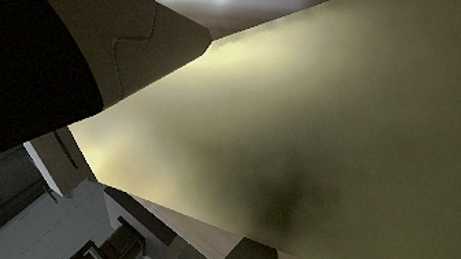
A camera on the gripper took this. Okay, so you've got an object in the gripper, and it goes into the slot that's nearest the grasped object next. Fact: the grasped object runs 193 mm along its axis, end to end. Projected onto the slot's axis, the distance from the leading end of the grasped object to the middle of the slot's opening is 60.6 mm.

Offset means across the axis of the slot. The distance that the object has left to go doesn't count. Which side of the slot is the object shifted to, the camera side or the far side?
The camera side, 6 mm.

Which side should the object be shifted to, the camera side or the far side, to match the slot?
The far side, 6 mm.
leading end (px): x=76, y=142
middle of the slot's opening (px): x=57, y=137
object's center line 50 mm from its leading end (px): x=112, y=146
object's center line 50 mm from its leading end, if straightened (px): x=112, y=147
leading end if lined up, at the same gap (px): x=84, y=141
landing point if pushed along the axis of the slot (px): x=51, y=138
